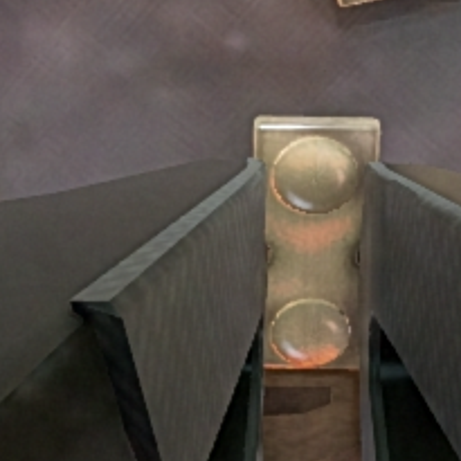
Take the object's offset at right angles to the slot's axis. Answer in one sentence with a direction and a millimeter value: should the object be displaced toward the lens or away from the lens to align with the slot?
It should be displaced 3.4 mm toward the lens.
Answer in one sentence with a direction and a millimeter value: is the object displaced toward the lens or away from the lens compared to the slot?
It is displaced 3.4 mm away from the lens.
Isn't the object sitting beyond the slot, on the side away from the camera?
Yes
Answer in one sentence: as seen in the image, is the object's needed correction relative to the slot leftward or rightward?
Its needed correction is leftward.
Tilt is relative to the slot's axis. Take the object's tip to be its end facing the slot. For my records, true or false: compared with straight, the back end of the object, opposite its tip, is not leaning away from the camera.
True
